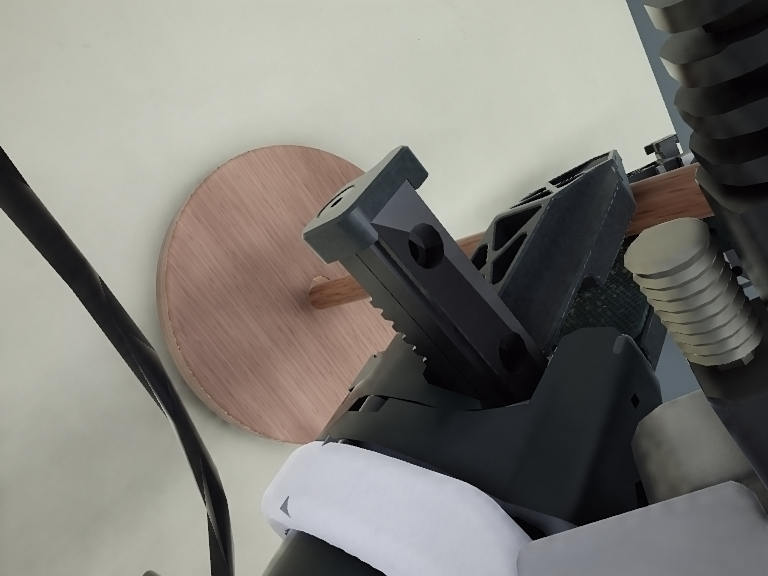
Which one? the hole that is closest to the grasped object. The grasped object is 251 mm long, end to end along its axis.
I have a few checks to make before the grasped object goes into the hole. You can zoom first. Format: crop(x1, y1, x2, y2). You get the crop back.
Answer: crop(260, 220, 400, 360)
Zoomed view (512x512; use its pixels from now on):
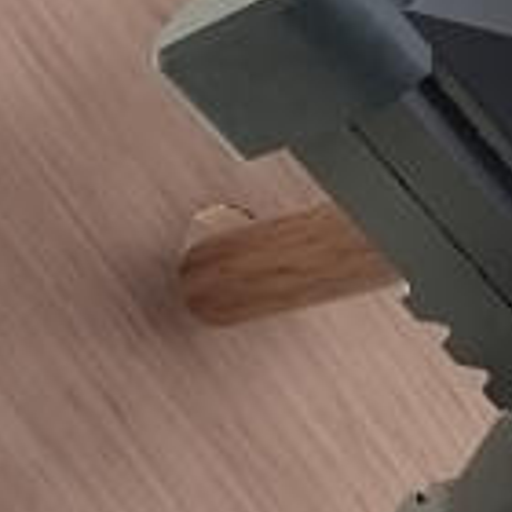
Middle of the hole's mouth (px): (228, 251)
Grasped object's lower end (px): (217, 282)
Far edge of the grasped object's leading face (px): (256, 271)
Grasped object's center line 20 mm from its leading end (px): (302, 259)
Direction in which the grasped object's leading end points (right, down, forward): [-0.60, 0.15, 0.79]
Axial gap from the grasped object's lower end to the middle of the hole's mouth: 8.3 mm
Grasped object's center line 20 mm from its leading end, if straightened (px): (304, 257)
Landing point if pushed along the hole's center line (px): (184, 292)
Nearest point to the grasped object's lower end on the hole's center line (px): (261, 241)
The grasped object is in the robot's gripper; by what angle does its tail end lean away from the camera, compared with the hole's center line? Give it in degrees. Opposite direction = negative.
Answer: -1
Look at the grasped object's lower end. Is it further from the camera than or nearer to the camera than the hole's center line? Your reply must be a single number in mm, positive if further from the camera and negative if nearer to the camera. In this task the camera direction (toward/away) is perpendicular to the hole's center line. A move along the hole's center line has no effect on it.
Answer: -8.2
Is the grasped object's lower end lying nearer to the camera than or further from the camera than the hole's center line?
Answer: Nearer
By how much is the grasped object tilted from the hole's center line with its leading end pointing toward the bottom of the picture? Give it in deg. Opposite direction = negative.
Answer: 0
